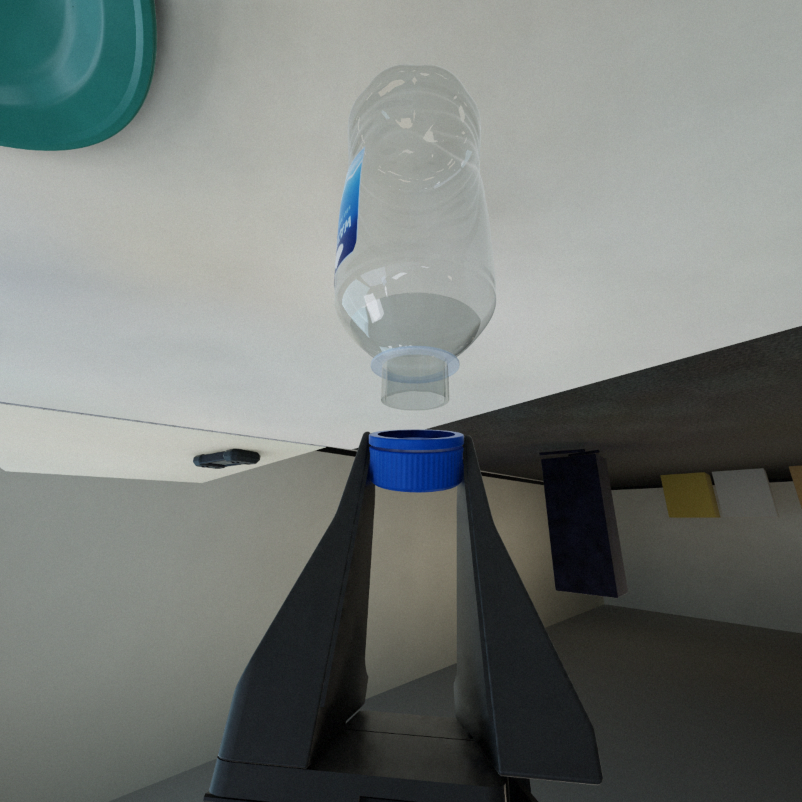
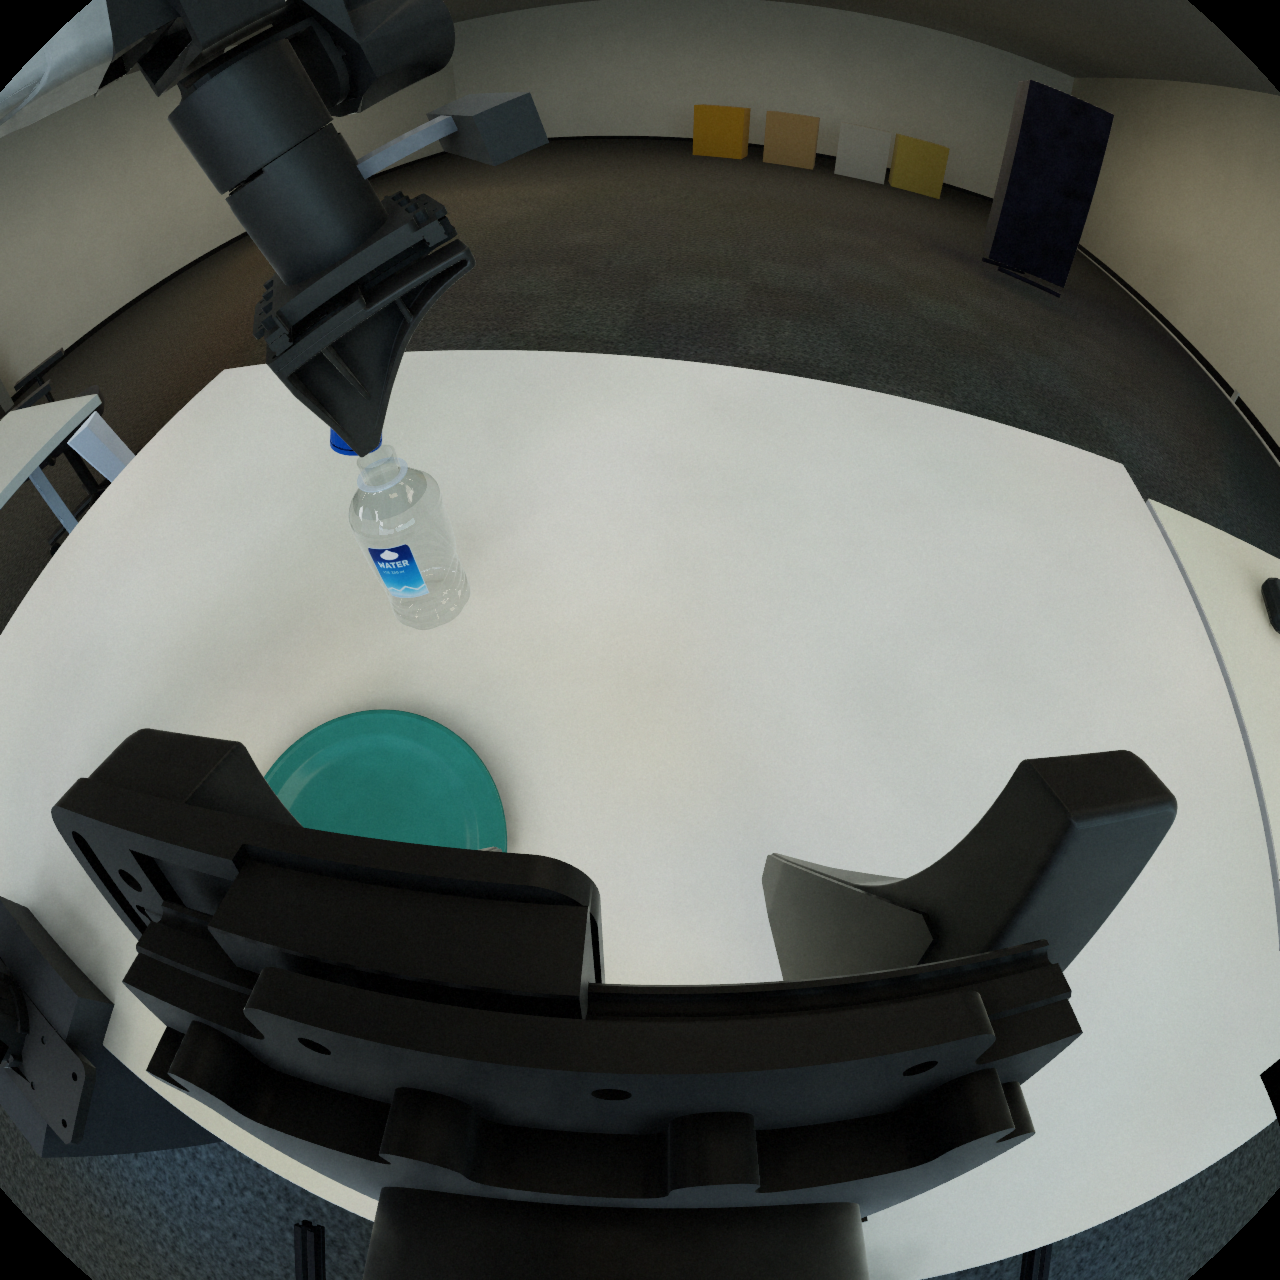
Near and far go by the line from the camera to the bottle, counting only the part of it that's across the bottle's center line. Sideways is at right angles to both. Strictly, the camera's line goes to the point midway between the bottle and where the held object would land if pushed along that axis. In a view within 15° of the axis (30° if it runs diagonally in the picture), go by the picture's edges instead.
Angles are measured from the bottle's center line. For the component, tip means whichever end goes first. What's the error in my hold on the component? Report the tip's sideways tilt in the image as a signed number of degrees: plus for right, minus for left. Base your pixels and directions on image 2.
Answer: -19.2°

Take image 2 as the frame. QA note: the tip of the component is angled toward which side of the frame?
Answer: Left

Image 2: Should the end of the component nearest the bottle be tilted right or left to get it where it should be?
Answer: right

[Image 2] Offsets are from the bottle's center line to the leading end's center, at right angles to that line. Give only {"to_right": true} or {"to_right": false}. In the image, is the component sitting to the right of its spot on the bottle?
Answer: {"to_right": false}

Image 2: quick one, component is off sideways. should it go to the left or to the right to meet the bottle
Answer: to the right
